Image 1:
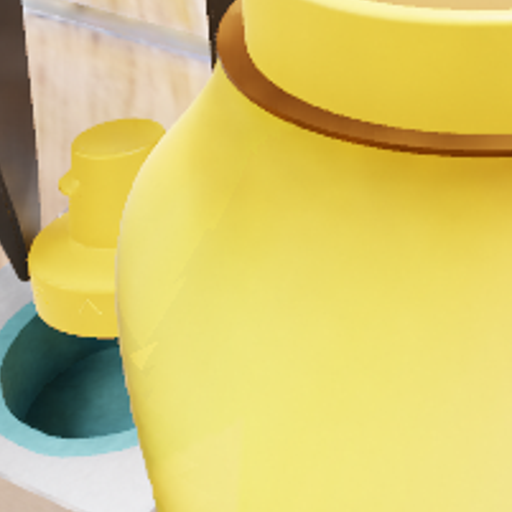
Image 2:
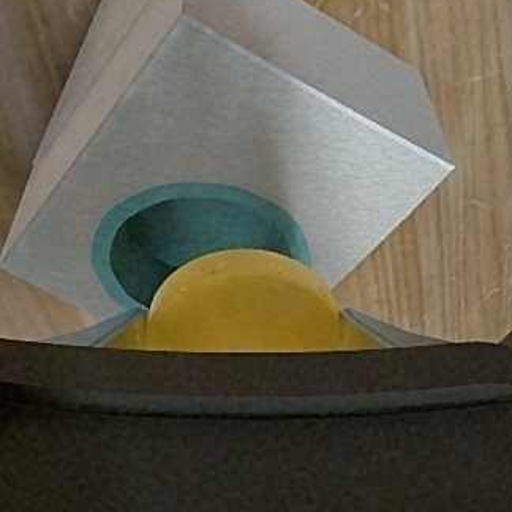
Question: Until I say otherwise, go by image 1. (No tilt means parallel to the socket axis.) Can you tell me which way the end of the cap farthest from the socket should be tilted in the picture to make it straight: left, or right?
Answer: Left
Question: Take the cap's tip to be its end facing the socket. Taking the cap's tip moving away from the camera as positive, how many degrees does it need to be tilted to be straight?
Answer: 13°
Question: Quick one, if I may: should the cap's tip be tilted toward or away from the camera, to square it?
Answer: Away
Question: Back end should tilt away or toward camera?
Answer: toward
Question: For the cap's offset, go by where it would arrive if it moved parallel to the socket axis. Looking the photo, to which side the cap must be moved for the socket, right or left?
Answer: Left
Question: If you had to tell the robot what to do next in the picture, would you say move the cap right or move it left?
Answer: I'd say move it left.
